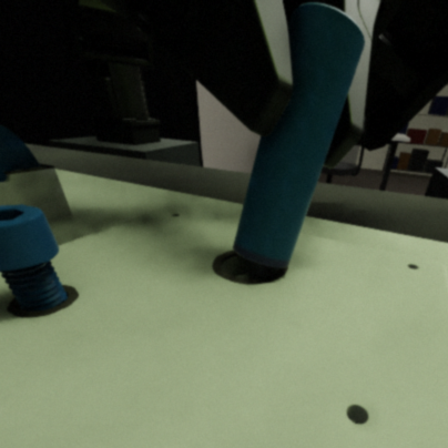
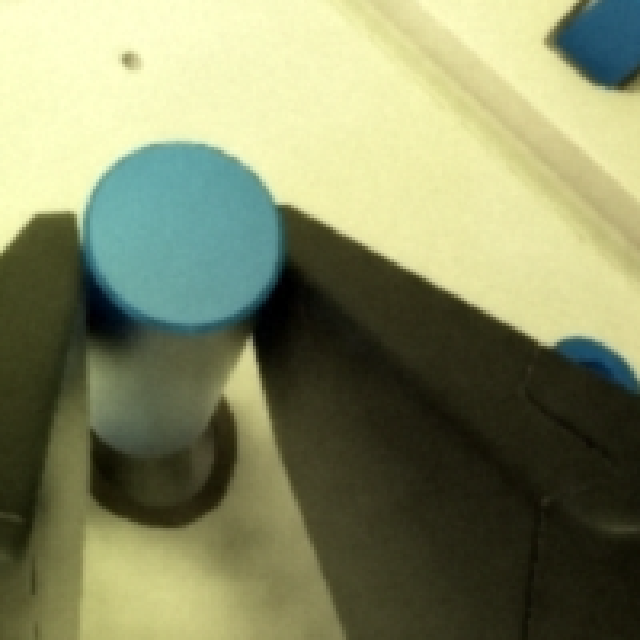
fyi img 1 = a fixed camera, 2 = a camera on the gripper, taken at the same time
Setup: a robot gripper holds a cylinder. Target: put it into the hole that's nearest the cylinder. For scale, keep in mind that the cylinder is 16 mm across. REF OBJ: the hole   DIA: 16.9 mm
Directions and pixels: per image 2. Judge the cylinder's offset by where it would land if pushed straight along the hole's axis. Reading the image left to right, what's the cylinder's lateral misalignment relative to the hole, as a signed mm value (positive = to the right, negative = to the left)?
-1.8 mm

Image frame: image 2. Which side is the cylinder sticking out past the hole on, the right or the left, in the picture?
left

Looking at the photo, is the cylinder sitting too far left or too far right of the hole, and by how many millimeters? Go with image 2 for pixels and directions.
Too far left, 1.8 mm

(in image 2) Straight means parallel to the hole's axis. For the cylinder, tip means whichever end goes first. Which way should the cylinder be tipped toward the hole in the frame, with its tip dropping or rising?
dropping

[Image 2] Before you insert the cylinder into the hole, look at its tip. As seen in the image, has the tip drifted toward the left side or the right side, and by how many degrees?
The right side, 18 degrees

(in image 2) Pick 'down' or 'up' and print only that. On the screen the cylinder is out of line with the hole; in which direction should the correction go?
down

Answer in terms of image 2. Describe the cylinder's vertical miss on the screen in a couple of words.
Too far up

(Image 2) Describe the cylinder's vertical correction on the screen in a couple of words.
Move it down
